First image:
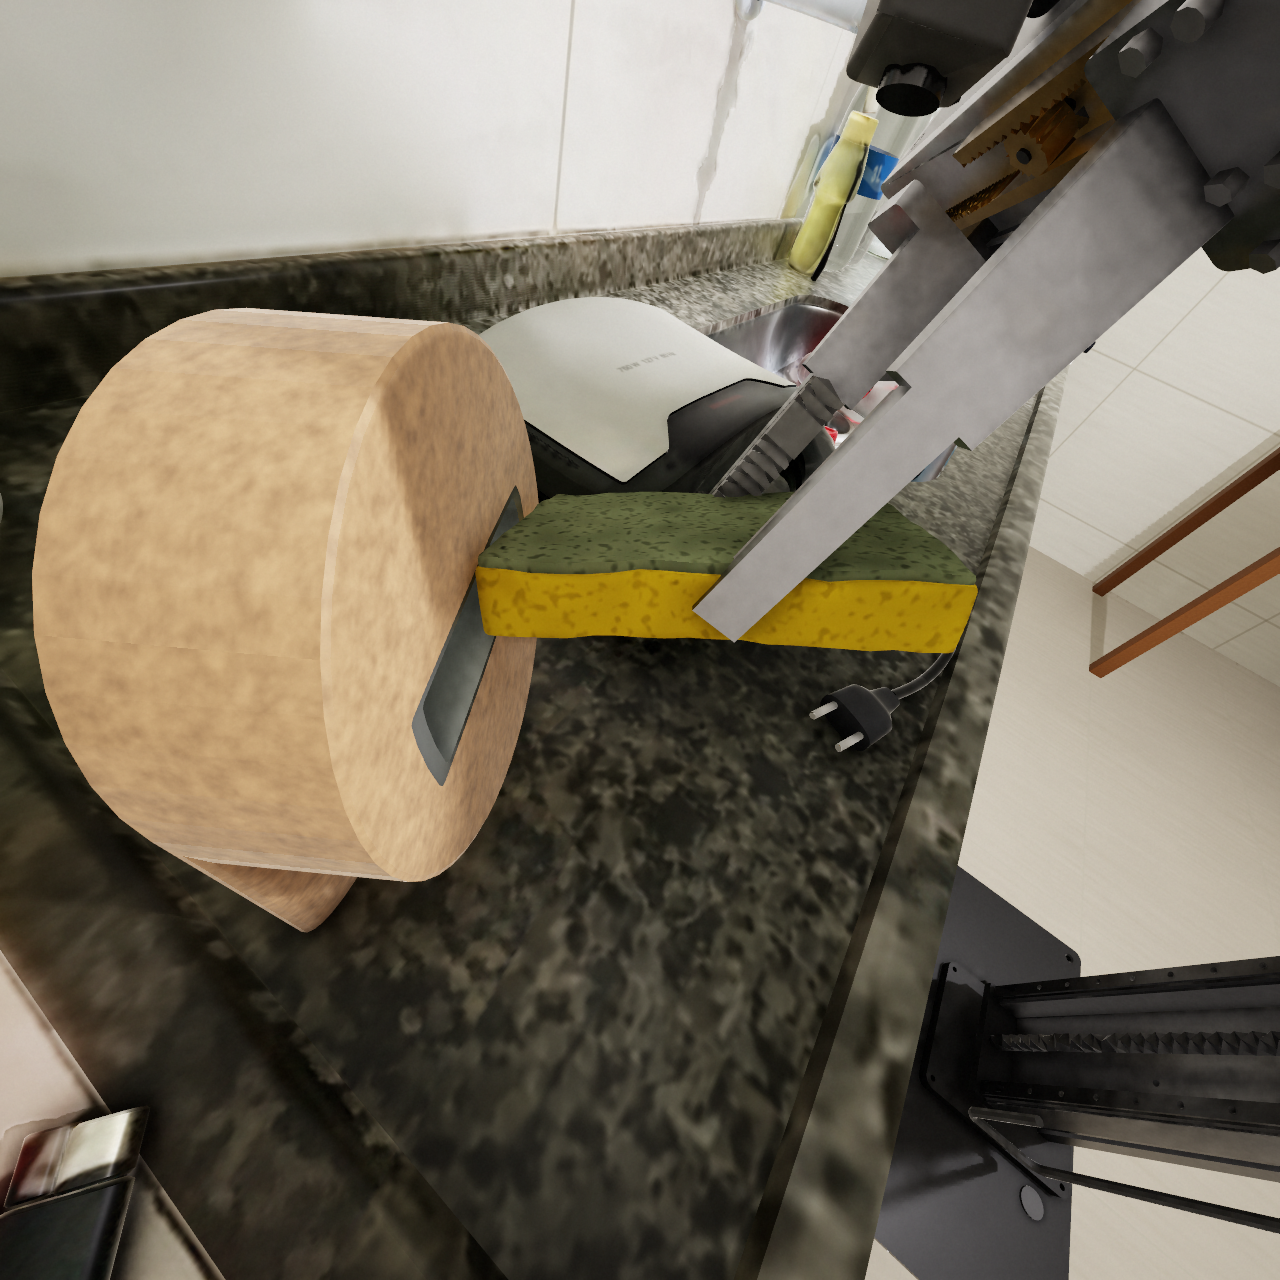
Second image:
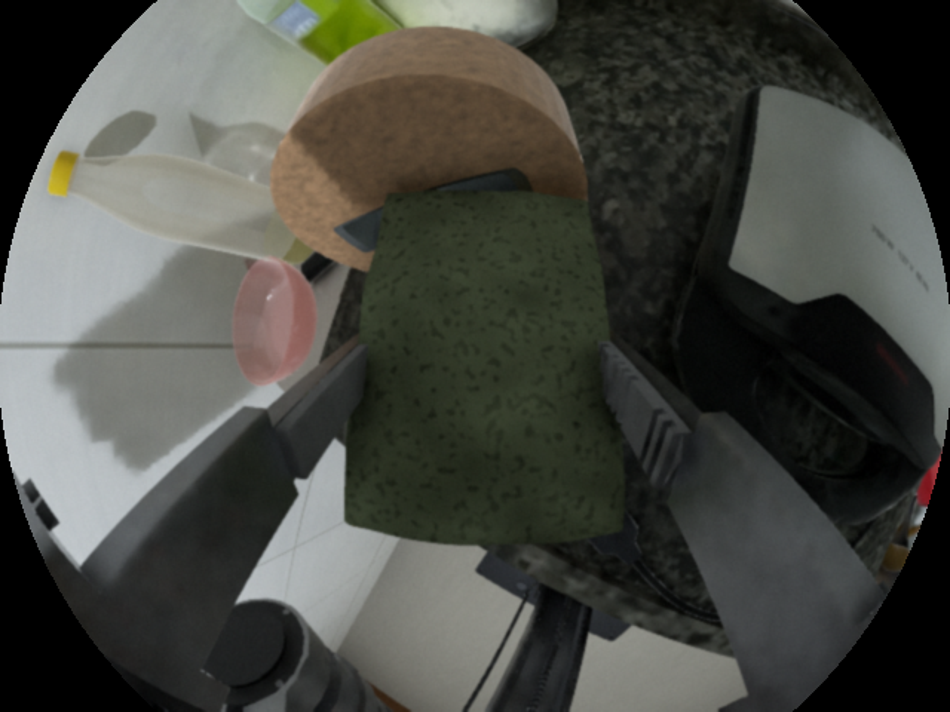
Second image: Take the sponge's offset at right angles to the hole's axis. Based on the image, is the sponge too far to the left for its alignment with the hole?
No
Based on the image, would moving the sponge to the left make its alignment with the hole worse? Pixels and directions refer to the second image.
No
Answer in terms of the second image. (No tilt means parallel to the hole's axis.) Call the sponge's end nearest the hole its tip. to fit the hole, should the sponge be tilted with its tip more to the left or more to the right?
left
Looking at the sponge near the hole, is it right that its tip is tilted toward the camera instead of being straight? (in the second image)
No
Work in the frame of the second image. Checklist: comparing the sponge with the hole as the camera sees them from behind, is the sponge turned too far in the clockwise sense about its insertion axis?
Yes
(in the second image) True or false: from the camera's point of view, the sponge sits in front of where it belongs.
True
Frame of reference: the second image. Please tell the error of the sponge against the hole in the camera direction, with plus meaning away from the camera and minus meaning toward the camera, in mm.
-11 mm
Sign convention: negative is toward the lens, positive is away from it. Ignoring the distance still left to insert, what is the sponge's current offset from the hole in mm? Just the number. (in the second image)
-11
